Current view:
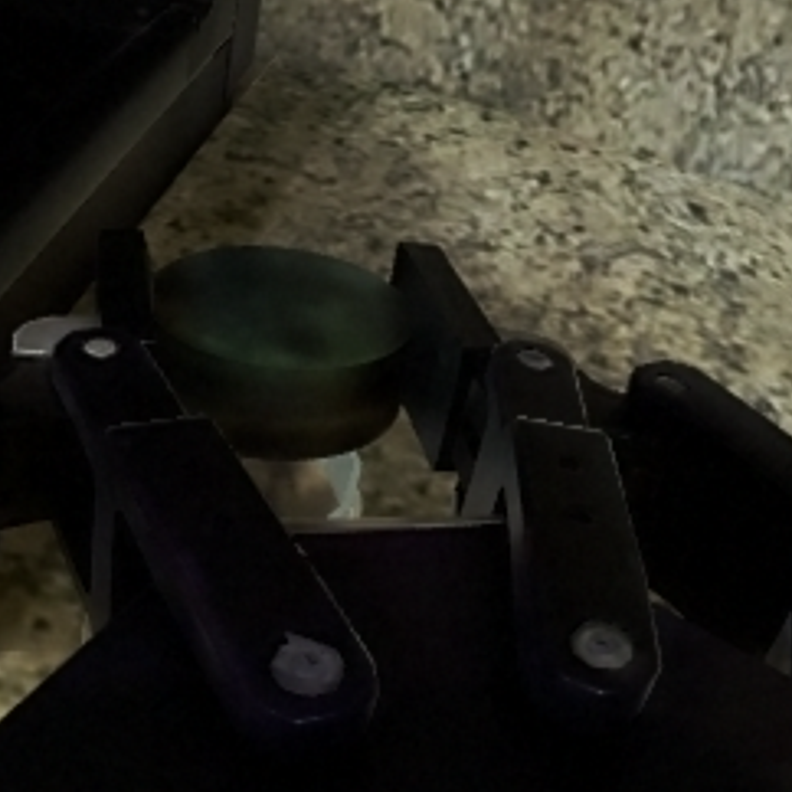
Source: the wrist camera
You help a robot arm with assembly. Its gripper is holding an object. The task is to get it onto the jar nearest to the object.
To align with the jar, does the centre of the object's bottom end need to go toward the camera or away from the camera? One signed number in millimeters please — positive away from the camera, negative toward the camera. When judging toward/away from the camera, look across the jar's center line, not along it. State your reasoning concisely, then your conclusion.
Lower end at [267, 385], jar at [252, 457]
Gap along the axis ≈ 17.8 mm
Pushed straight on, it lands at [253, 456]
Its miss has a component of 1.0 px away from the camera
Scale that way ≈ 4.21 px/mm
Offset = 1.0 / 4.21 = 0.2 mm
Final answer: -0.2

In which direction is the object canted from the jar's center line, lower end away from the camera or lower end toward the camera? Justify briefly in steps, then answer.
If it were straight, the object would be seen about 46° from end-on
It's seen about 61° from end-on
Its rear end leans 61 - 46 = 15° away from the camera, so its lower end points toward the camera
Final answer: Toward

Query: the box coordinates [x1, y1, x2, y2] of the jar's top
[143, 380, 360, 544]

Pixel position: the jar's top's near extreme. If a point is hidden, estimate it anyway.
[234, 543]

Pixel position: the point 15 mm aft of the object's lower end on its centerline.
[278, 302]

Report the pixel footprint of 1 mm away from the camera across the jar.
4.2

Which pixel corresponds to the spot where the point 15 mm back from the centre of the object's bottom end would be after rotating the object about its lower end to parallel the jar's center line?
[281, 316]
